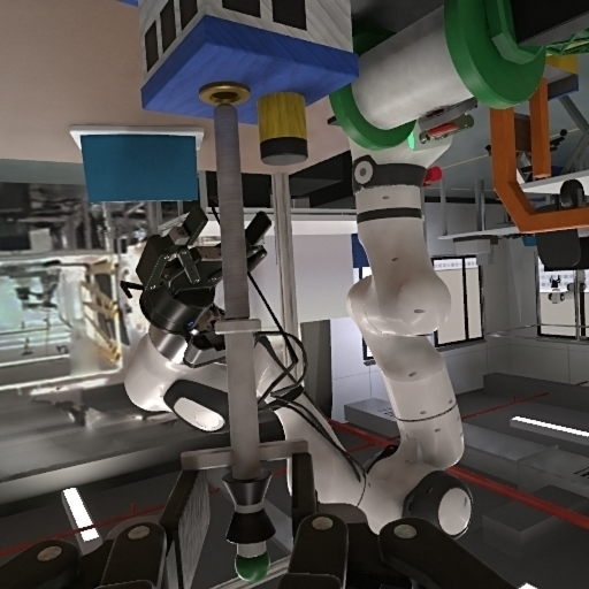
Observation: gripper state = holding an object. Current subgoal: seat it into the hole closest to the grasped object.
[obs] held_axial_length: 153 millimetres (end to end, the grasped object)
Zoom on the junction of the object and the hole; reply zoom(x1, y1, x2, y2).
zoom(170, 90, 290, 210)
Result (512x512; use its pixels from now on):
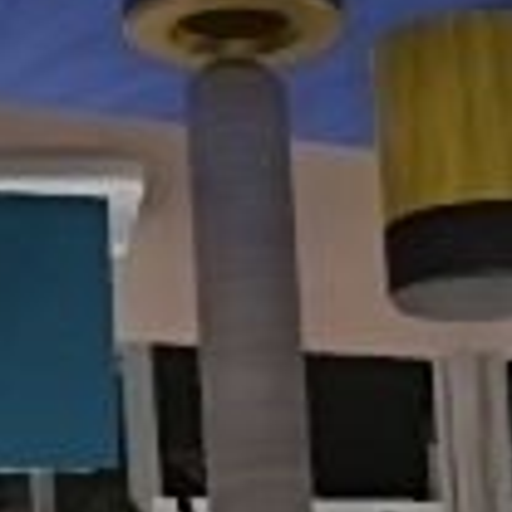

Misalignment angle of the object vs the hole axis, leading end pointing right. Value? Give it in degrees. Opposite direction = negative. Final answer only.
+0.5

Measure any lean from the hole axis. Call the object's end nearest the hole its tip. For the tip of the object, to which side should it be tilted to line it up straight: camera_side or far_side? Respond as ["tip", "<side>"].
["tip", "camera_side"]

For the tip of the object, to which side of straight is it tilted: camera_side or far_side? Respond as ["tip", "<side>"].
["tip", "far_side"]

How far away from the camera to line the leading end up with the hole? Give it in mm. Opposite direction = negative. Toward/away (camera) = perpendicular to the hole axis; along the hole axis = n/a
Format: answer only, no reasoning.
-2.4

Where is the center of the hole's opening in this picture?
(234, 32)

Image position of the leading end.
(234, 68)

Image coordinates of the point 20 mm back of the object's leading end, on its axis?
(249, 314)

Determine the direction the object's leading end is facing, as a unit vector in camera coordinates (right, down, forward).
[-0.07, -0.99, 0.08]

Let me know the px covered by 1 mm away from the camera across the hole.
4.7

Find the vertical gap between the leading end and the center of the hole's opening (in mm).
1.9

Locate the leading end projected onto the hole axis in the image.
(236, 57)

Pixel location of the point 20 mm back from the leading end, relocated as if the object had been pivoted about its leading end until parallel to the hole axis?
(252, 323)
